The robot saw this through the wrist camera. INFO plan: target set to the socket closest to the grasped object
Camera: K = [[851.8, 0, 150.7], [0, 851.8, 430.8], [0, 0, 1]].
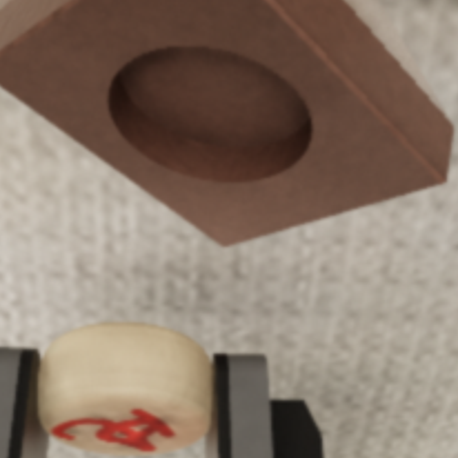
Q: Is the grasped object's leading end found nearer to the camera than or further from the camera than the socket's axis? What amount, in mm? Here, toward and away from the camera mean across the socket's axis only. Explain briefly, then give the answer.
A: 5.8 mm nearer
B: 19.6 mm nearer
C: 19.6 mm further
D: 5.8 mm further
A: Leading end at [127, 357], socket at [208, 121]
Gap along the axis ≈ 36.6 mm
Pushed straight in, it lands at [180, 138]
Its miss has a component of 23.3 px further from the camera
Scale that way ≈ 4.05 px/mm
Offset = 23.3 / 4.05 = 5.8 mm
Answer: D
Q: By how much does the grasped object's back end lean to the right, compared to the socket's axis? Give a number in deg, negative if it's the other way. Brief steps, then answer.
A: Leading end at [127, 357]
10 mm back along its center line: [125, 422]
If it were straight, that would be at [111, 423]
The difference has a component of 13.0 px to the right
At about 7.23 px/mm, that's 13.0 / 7.23 = 1.8 mm
Its back end leans asin(1.8 / 10) = 10° that way, so its leading end points to the left
Answer: +10
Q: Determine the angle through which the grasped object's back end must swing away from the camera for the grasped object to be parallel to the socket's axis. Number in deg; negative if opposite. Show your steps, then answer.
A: If it were straight, the grasped object would be seen about 70° from end-on
It's seen about 64° from end-on
Its back end leans 70 - 64 = 6° nearer to the camera, so its leading end points further from the camera
Answer: +6
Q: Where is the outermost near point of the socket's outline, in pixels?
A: [227, 51]
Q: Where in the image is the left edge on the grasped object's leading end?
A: [43, 350]
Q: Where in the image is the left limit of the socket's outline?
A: [107, 96]
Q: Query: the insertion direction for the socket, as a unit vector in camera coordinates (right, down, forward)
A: [0.22, -0.94, 0.27]
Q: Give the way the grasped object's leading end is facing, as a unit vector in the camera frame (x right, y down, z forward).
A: [0.03, -0.93, 0.36]
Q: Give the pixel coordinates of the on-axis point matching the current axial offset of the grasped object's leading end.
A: [155, 348]
